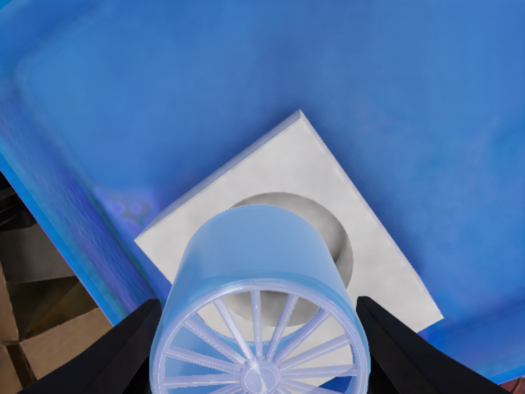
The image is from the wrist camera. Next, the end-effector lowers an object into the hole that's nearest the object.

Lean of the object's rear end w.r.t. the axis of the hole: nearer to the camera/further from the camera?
Nearer
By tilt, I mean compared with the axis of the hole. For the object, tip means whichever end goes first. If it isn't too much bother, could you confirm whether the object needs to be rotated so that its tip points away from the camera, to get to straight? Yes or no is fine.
No
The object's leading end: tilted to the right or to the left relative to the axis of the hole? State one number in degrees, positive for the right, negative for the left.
-6
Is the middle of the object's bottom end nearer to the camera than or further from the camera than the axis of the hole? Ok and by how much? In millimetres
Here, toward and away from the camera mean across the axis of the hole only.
Nearer, 3.1 mm
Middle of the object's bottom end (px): (256, 277)
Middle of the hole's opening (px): (278, 263)
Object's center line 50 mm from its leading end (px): (260, 367)
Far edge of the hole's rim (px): (269, 326)
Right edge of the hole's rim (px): (352, 273)
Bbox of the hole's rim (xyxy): [204, 192, 352, 326]
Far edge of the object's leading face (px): (248, 344)
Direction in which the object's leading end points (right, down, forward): [-0.03, -0.26, 0.97]
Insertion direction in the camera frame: [0.07, -0.30, 0.95]
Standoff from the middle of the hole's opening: 20.6 mm
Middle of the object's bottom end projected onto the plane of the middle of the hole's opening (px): (261, 253)
